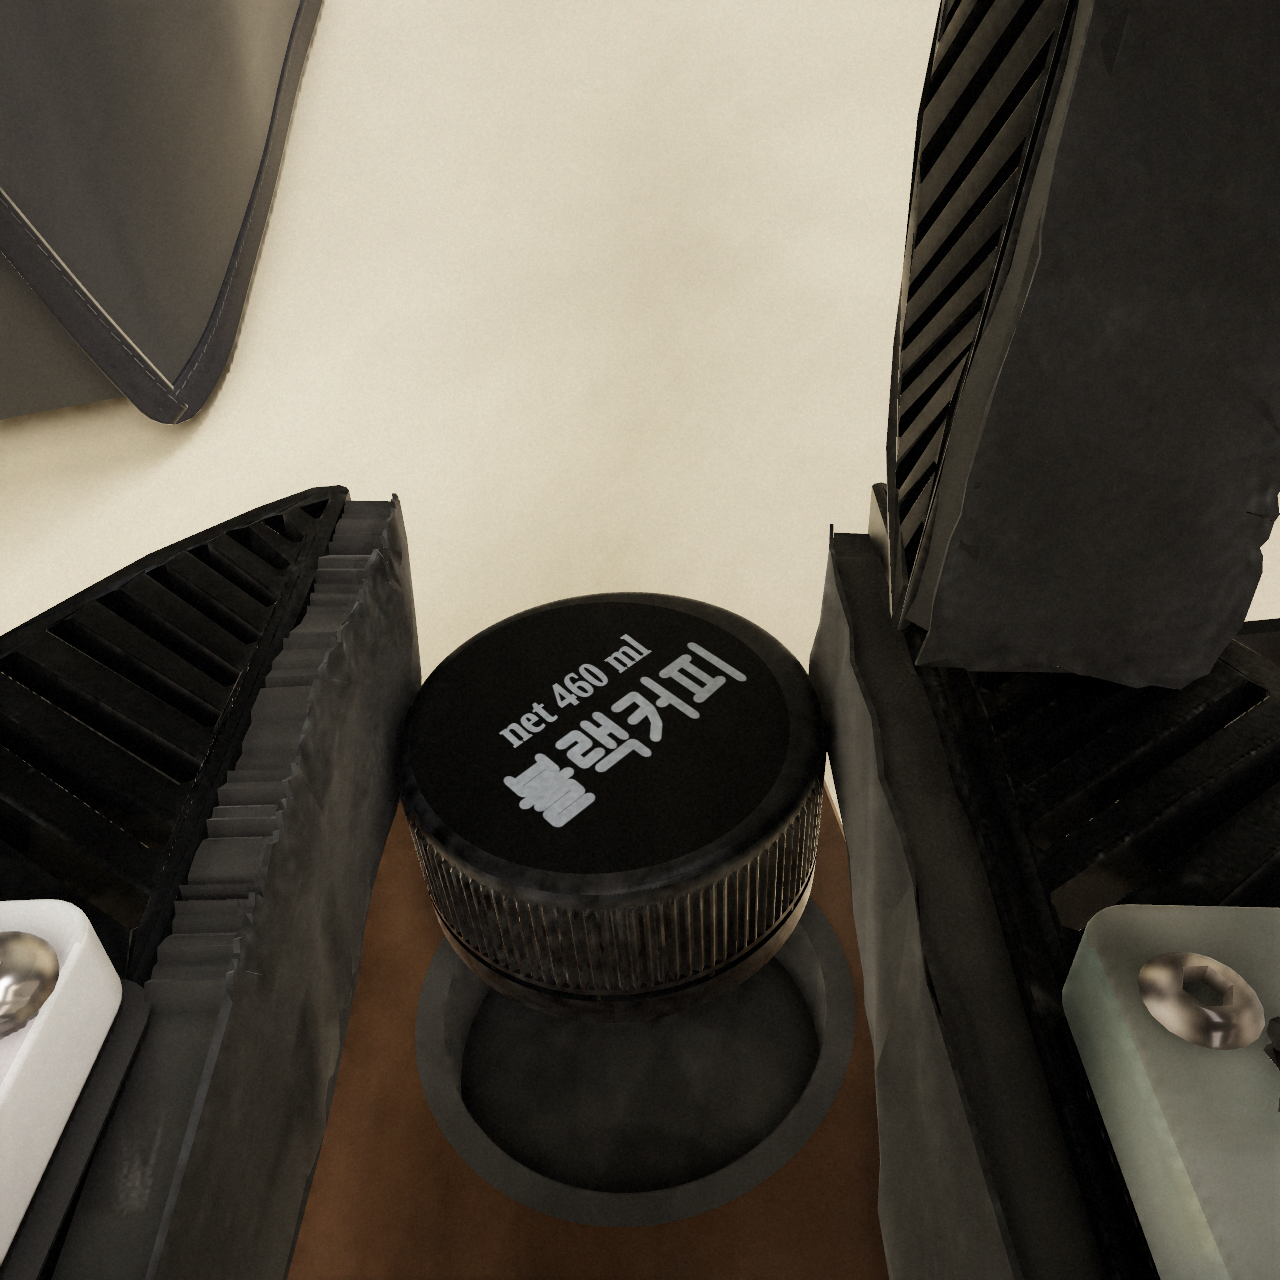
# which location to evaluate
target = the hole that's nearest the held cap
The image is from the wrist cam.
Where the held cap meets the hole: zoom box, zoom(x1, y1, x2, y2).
zoom(250, 520, 1010, 1280)
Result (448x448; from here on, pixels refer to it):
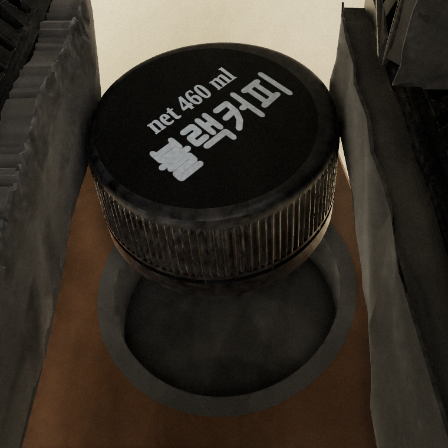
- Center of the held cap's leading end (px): (219,194)
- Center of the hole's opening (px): (227,281)
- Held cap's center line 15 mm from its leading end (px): (215,135)
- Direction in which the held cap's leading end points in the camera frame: [0.04, 0.76, 0.65]
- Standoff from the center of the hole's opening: 15.3 mm
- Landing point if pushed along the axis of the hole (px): (224,246)

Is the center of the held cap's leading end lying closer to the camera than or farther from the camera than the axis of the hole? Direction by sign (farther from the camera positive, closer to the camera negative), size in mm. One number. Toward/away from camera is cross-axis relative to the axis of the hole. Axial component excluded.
+7.7

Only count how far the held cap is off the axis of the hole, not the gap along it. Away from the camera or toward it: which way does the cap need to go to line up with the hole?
toward
